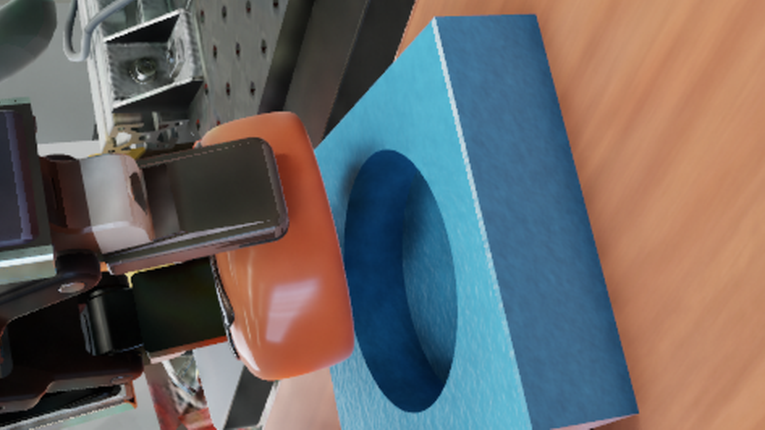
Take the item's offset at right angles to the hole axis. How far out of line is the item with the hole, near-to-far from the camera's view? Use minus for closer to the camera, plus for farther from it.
+4.6 mm

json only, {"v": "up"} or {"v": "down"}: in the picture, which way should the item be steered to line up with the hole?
{"v": "down"}

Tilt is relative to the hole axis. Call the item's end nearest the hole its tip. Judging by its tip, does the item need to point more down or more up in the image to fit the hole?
down

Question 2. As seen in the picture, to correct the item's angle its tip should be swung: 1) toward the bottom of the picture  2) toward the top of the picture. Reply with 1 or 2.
1

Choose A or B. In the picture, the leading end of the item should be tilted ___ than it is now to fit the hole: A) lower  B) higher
A

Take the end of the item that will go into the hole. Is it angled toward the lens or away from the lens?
Toward the lens
